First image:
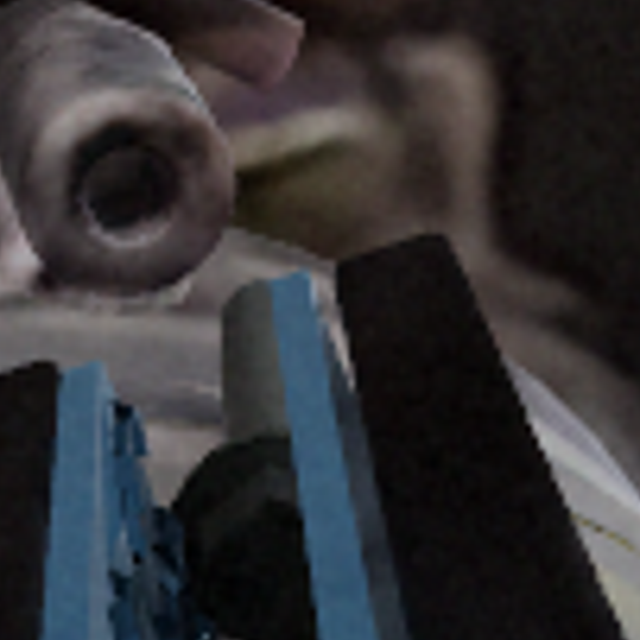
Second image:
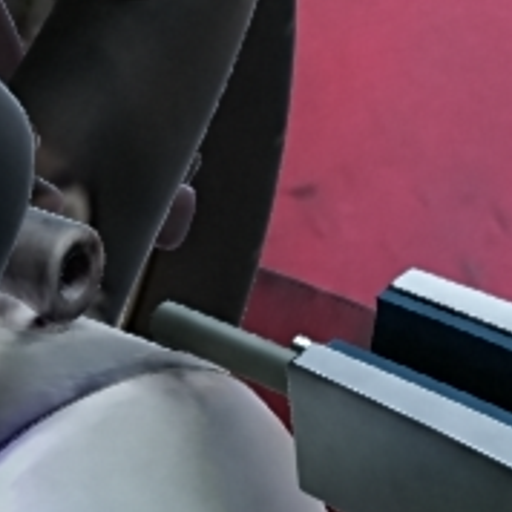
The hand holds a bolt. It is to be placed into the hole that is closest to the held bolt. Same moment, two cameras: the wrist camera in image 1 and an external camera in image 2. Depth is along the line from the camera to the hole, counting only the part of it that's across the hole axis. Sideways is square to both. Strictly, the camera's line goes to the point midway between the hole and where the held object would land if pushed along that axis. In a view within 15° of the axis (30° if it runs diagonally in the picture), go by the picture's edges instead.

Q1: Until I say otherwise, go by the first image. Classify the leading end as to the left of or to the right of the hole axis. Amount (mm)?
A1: Right, 4.4 mm
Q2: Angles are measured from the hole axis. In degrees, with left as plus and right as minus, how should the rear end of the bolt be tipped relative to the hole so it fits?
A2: -7.6°
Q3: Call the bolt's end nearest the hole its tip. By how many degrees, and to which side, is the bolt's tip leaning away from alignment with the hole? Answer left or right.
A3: 7.6 degrees, right
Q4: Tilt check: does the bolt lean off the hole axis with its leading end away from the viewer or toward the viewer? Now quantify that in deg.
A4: Away, 8.2°
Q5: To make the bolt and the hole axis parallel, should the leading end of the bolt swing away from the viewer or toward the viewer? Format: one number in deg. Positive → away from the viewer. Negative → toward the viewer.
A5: -8.2
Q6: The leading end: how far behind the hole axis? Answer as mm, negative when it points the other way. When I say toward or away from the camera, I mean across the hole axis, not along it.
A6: 7.3
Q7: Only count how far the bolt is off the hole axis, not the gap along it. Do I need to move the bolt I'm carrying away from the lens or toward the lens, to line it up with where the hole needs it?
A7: I need to move it toward the lens.
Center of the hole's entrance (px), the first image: (129, 196)
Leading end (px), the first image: (265, 319)
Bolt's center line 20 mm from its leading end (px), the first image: (275, 435)
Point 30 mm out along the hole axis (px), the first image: (214, 382)
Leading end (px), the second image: (162, 320)
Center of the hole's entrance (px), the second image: (75, 276)
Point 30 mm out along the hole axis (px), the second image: (254, 345)
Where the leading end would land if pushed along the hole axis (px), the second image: (101, 296)
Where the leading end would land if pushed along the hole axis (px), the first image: (232, 256)
